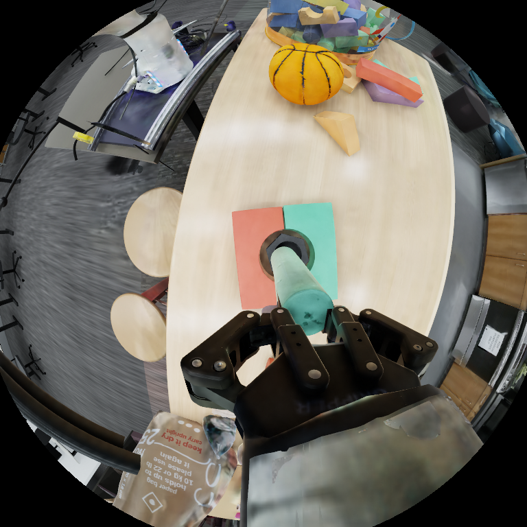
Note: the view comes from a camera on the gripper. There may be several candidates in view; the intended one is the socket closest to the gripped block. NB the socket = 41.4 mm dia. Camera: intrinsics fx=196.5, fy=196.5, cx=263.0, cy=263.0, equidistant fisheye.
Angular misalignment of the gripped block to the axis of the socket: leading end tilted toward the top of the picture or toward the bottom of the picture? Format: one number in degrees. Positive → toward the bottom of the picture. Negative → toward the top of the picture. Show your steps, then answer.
Leading end at [283, 259]
50 mm back along its center line: [288, 269]
If it were straight, that would be at [287, 263]
The difference has a component of 6.3 px toward the bottom of the picture
At about 0.85 px/mm, that's 6.3 / 0.85 = 7.4 mm
Its back end leans asin(7.4 / 50) = 9° that way, so its leading end points toward the top of the picture
=> -9

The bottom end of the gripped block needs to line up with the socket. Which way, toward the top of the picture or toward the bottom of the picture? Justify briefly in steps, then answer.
Leading end at [283, 259], socket at [287, 255]
Gap along the axis ≈ 10.5 mm
Pushed straight in, it lands at [283, 258]
Its miss has a component of 3.5 px toward the bottom of the picture
Scale that way ≈ 0.68 px/mm
Offset = 3.5 / 0.68 = 5.1 mm
=> up

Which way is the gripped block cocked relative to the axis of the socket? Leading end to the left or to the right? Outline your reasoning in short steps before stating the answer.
Leading end at [283, 259]
50 mm back along its center line: [288, 269]
If it were straight, that would be at [287, 263]
The difference has a component of 1.4 px to the right
At about 0.85 px/mm, that's 1.4 / 0.85 = 1.6 mm
Its back end leans asin(1.6 / 50) = 2° that way, so its leading end points to the left
=> left

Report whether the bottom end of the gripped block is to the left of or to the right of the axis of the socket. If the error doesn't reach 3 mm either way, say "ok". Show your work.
Leading end at [283, 259], socket at [287, 255]
Gap along the axis ≈ 10.5 mm
Pushed straight in, it lands at [283, 258]
Its miss has a component of 4.7 px to the left
Scale that way ≈ 0.68 px/mm
Offset = 4.7 / 0.68 = 6.9 mm
=> left

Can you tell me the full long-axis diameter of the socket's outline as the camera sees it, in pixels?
28

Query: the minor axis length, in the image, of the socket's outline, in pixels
28

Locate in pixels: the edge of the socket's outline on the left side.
[273, 255]

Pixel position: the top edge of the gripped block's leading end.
[284, 246]

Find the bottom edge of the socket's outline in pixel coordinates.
[287, 269]

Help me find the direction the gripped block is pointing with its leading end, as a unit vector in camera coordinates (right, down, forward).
[-0.01, -0.26, 0.97]
